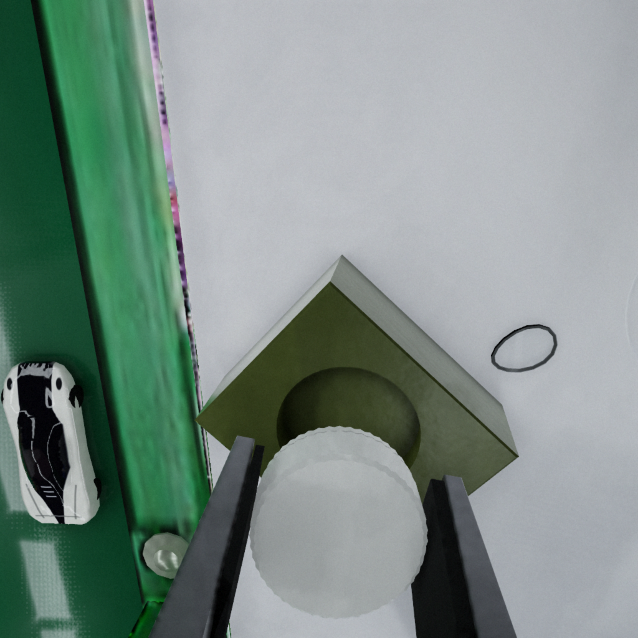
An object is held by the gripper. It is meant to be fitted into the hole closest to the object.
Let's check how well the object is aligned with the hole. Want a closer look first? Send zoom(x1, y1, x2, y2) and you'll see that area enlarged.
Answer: zoom(200, 260, 570, 630)
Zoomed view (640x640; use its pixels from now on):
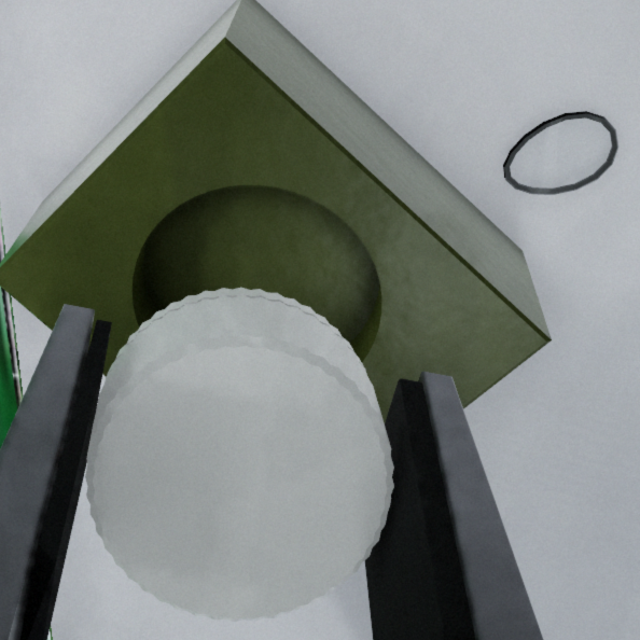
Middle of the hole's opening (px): [255, 300]
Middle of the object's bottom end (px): [236, 417]
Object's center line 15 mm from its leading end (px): [239, 471]
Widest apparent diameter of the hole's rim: 251 px
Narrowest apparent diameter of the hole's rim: 221 px
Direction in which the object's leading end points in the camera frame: [0.01, -0.16, 0.99]
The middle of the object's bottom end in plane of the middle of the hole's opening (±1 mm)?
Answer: No
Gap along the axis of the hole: 33.6 mm
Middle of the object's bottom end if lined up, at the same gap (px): [233, 417]
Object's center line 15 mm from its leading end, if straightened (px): [224, 487]
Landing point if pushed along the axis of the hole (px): [257, 300]
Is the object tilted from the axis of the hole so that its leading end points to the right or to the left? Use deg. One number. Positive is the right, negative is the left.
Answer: -6
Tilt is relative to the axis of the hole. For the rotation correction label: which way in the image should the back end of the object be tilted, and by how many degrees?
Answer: Left, 6°
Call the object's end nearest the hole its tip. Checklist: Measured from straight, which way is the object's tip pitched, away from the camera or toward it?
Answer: The tip is pitched 10° away from the camera.
